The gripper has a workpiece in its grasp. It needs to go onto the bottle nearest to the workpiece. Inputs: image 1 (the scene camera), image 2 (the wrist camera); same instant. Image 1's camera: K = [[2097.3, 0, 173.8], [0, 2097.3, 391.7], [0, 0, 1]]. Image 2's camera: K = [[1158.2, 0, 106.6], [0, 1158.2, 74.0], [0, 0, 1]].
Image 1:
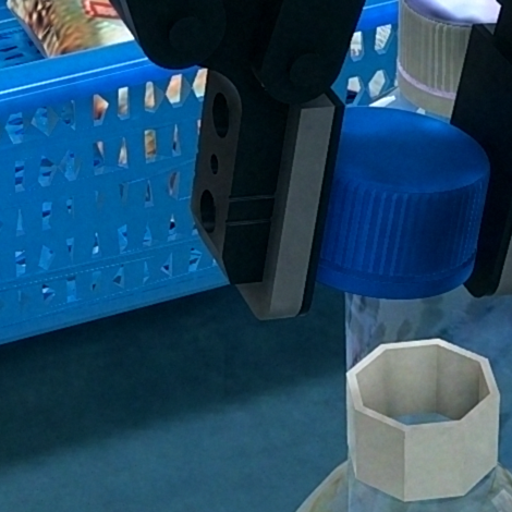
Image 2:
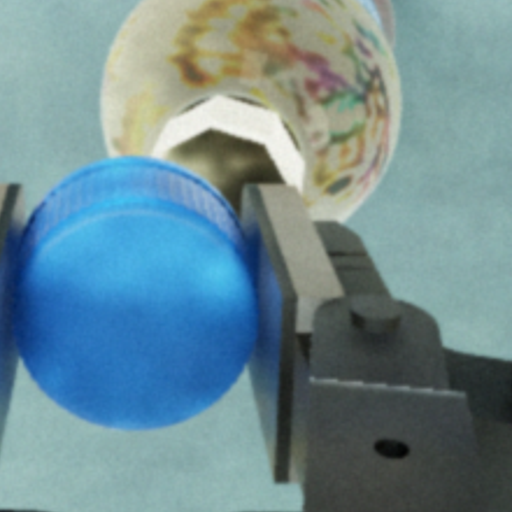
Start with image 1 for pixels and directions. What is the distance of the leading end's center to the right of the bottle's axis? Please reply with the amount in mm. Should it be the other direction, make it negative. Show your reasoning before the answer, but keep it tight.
Leading end at [374, 250], bottle at [421, 383]
Gap along the axis ≈ 28.8 mm
Pushed straight on, it lands at [375, 398]
Its miss has a component of 46.6 px to the left
Scale that way ≈ 6.2 px/mm
Offset = 46.6 / 6.2 = 7.5 mm
Answer: -7.5

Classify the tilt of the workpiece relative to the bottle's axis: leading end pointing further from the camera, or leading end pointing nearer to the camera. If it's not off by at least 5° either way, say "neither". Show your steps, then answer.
If it were straight, the workpiece would be seen about 56° from end-on
It's seen about 63° from end-on
Its tail end leans 63 - 56 = 7° further from the camera, so its leading end points nearer to the camera
Answer: Nearer

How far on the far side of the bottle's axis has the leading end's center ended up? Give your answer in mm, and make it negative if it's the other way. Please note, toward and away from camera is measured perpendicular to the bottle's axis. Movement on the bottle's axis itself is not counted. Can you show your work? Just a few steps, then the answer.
Image 1: leading end at [374, 250], bottle at [421, 383]
Image 2: leading end at [132, 266], bottle at [218, 196]
Let g be the gap along the axis, d the offset away from image 1's camera, and s the offset to the right in image 1
s ≈ -7.5 mm
In image 1 it looks 20.4 mm out along the axis: 0.79 g + 0.61 d + 0.01 s = 20.4
In image 2 it looks 12.2 mm out along the axis: 0.34 g - 0.93 d + 0.15 s = 12.2
Solving: g = 28.8 mm, d = -3.8 mm
Answer: -3.8
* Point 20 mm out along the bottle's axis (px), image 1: [422, 282]
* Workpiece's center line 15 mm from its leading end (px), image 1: [389, 162]
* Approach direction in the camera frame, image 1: [0.06, 0.79, 0.61]
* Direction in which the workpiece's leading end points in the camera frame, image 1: [-0.11, 0.84, 0.53]
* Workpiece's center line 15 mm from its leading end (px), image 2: [135, 311]
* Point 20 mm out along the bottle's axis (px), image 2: [203, 243]
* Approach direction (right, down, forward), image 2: [0.19, -0.22, 0.96]
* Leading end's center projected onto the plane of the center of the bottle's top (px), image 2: [164, 196]
